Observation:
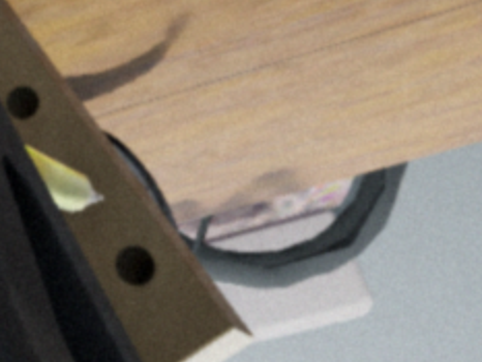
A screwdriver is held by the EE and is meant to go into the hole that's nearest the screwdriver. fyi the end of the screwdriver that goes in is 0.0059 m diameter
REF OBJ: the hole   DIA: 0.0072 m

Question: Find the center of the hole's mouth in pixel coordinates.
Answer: [134, 265]

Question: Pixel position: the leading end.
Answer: [95, 199]

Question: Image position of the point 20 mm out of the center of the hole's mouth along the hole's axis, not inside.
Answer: [109, 250]

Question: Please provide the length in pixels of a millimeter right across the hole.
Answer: 5.4

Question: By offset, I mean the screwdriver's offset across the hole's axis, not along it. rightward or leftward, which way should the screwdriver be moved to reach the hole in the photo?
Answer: leftward

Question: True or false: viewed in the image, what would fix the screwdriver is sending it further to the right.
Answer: False

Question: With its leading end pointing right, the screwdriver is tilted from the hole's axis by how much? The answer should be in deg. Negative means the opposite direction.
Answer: -1

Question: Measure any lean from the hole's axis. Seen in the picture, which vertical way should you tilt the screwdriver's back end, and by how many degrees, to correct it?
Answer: Up, 5°

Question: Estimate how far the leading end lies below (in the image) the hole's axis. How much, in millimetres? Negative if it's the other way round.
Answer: -6.1

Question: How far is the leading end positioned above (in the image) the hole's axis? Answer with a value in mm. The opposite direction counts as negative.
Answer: 6.1
